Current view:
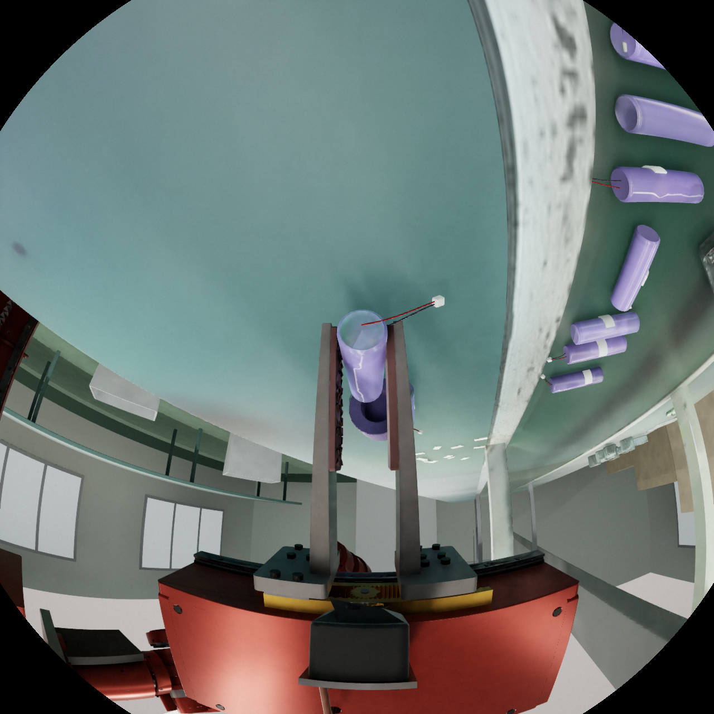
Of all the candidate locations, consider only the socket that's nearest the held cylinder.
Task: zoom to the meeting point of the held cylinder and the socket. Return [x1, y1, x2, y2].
[260, 300, 410, 450]
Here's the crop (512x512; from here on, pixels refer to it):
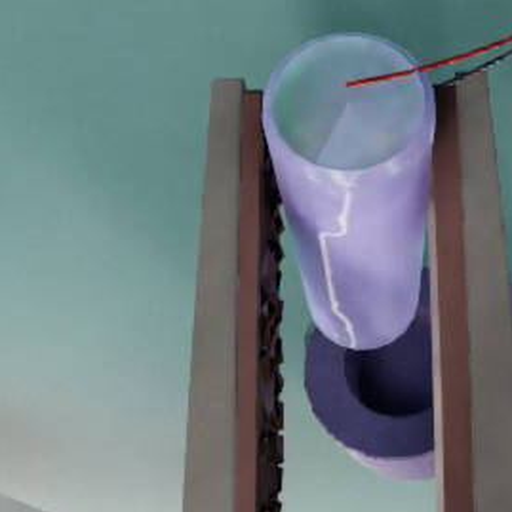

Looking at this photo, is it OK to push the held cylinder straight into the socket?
No. Tilt the held cylinder's tail end 14° left and 7° toward the top of the picture, pivoting on its leading end. Then guide it straight in.

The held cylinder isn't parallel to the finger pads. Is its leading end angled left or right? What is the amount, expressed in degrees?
1° left

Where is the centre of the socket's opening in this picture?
(402, 359)

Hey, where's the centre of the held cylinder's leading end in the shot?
(363, 298)

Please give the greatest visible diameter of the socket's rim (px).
122

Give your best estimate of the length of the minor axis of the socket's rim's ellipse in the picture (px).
109

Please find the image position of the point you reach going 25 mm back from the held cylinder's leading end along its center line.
(359, 244)

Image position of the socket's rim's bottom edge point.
(403, 416)

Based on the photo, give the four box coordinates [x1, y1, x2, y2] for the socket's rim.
[344, 304, 461, 416]

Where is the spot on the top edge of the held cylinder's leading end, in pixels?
(362, 246)

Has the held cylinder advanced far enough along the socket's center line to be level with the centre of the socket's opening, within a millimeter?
No

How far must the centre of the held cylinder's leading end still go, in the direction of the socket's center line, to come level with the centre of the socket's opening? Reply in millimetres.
28 mm

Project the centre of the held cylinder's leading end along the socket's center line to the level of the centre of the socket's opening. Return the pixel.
(401, 356)

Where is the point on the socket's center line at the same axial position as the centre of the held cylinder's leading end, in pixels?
(364, 300)
